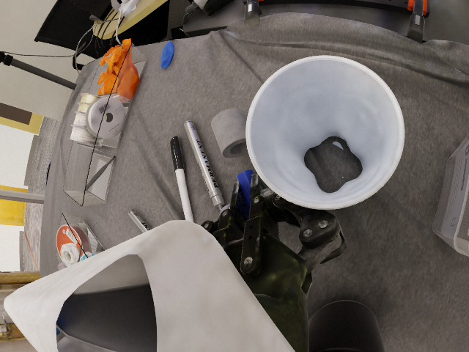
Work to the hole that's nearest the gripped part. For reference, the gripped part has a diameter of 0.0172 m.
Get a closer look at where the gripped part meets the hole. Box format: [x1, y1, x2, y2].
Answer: [180, 110, 280, 210]
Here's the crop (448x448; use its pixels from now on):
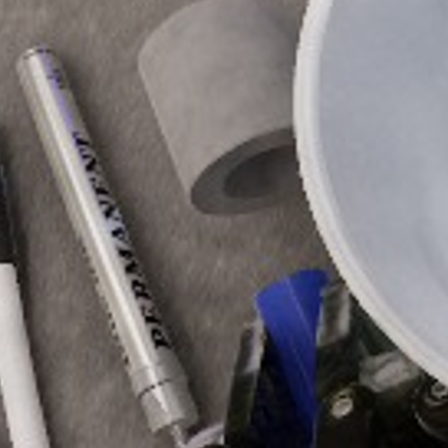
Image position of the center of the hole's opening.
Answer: [269, 172]
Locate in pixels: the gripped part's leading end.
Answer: [288, 283]
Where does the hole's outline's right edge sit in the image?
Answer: [316, 153]
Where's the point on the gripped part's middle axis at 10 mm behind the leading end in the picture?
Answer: [305, 326]
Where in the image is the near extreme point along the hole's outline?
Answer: [261, 151]
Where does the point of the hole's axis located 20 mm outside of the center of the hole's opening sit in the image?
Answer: [303, 252]
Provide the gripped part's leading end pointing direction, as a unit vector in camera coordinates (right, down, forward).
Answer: [-0.36, -0.91, 0.22]
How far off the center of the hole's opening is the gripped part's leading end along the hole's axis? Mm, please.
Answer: 24 mm
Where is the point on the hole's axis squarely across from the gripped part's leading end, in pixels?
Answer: [309, 267]
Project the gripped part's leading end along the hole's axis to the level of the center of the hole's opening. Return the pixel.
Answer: [249, 189]
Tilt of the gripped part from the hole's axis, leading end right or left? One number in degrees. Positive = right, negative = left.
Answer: 0
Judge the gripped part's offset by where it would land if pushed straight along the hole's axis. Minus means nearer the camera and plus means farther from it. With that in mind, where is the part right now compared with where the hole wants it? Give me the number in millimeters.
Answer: +4 mm
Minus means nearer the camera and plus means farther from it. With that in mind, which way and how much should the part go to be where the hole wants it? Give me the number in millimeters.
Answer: -4 mm
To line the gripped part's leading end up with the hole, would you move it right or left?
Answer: right
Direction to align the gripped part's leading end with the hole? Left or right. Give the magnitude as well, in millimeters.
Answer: 5 mm right
